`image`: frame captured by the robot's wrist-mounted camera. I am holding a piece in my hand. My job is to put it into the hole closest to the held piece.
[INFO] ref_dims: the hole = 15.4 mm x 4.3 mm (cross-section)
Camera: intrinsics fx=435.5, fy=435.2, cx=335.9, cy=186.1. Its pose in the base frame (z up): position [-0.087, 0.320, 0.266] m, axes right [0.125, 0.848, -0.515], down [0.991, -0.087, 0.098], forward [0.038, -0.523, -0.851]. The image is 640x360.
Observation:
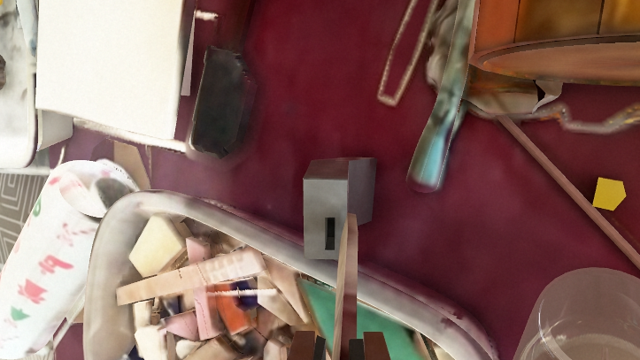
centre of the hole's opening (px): (329, 233)
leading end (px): (348, 226)
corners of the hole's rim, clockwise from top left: (325, 217), (335, 217), (334, 250), (324, 249)
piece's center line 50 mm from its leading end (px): (346, 284)
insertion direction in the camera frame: [0.04, -0.26, 0.97]
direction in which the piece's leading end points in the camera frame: [0.04, -0.27, 0.96]
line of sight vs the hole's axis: 21°
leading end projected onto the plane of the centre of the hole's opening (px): (348, 221)
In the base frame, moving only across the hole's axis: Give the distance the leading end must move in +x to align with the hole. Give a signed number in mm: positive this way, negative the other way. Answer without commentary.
+4.6
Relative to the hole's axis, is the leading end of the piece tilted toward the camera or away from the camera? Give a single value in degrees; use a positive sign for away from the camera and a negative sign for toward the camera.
-1
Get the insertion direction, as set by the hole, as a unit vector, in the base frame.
[-0.21, -0.45, -0.87]
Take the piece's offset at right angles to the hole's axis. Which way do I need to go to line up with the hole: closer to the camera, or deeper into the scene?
Deeper into the scene.
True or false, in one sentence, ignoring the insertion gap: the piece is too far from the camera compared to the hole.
False, it is not too far from the camera.
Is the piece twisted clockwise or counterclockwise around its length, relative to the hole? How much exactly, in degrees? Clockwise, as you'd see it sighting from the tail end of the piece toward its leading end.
clockwise, 13°
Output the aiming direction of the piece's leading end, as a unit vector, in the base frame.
[-0.23, -0.45, -0.87]
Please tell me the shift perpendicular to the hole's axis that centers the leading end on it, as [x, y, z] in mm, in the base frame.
[4.6, -8.3, 3.2]
